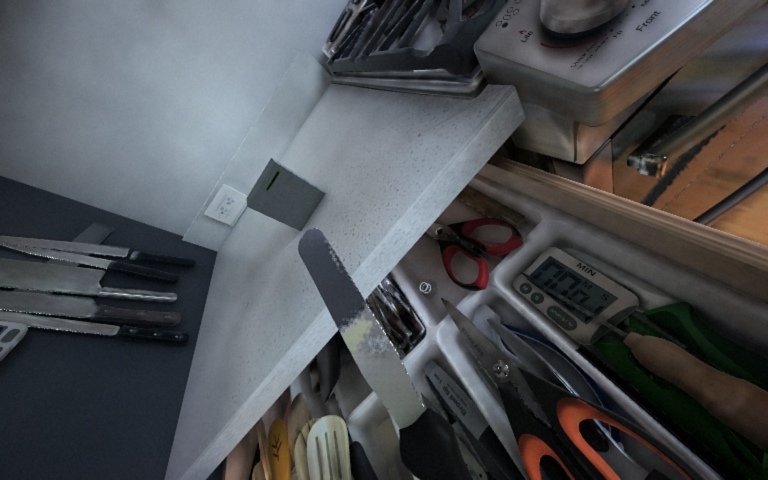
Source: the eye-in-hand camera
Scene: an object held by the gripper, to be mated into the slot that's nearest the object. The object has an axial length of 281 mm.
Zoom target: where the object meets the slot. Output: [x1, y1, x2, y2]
[180, 170, 390, 380]
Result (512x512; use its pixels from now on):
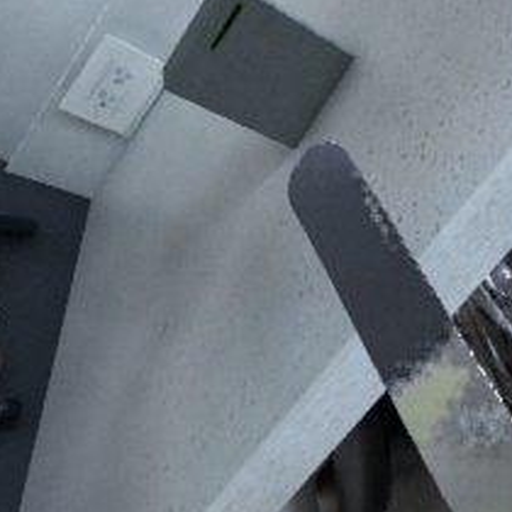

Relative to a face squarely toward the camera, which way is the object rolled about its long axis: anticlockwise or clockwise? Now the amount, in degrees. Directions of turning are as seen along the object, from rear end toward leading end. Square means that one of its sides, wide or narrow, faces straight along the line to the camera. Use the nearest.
34° anticlockwise

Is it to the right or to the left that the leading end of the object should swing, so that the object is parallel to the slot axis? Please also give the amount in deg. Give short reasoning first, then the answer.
Leading end at [303, 155]
50 mm back along its center line: [373, 274]
If it were straight, that would be at [346, 229]
The difference has a component of 25.6 px to the right
At about 3.58 px/mm, that's 25.6 / 3.58 = 7.2 mm
Its rear end leans asin(7.2 / 50) = 8° that way, so its leading end points to the left
Final answer: 8° right

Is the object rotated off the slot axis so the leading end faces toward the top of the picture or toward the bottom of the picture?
Up

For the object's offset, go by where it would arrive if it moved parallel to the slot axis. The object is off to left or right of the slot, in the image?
Right

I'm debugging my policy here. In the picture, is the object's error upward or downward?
Downward

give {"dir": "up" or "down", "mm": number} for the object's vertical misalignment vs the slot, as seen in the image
{"dir": "down", "mm": 4.0}
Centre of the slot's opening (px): [226, 26]
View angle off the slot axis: 14°
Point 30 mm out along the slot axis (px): [233, 39]

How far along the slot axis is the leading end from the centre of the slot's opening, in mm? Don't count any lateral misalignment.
Can't tell exactly from nearly end-on: about 153 to 190 mm. A look from the side would help.
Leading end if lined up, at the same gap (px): [292, 146]
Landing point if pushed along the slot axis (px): [234, 33]
